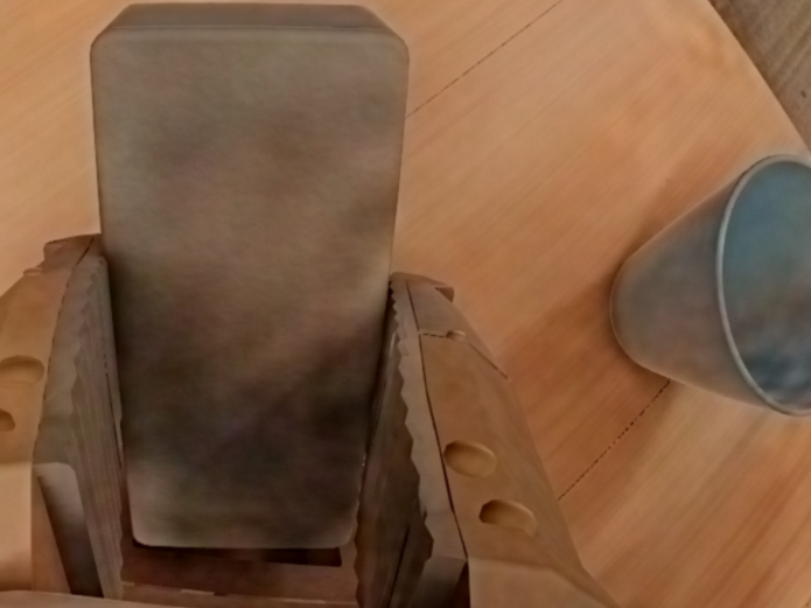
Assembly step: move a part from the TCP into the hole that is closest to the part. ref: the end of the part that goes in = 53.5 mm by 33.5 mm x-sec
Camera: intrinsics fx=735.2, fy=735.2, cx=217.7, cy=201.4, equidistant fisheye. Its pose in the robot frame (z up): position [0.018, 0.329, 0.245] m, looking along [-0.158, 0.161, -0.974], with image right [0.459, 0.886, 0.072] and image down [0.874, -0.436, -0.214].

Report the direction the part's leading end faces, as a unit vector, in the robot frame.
[0.74, -0.33, -0.59]
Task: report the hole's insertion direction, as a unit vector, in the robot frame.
[0.71, -0.50, -0.51]
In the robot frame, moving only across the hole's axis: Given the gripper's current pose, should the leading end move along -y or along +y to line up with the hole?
+y
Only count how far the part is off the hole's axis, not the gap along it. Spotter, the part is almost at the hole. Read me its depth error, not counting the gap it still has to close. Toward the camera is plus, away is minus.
+3.1 mm
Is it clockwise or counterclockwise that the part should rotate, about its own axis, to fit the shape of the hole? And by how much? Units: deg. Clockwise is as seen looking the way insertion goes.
counterclockwise, 1°
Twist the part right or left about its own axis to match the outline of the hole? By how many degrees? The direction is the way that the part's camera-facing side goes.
right, 1°
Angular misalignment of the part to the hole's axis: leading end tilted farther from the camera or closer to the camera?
farther
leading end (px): (242, 502)
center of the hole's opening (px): (237, 515)
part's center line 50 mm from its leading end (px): (246, 349)
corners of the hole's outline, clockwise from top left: (142, 464), (327, 485), (343, 567), (131, 547)
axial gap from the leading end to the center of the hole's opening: 7.4 mm
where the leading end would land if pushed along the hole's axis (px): (237, 523)
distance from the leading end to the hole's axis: 3.1 mm
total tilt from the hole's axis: 11°
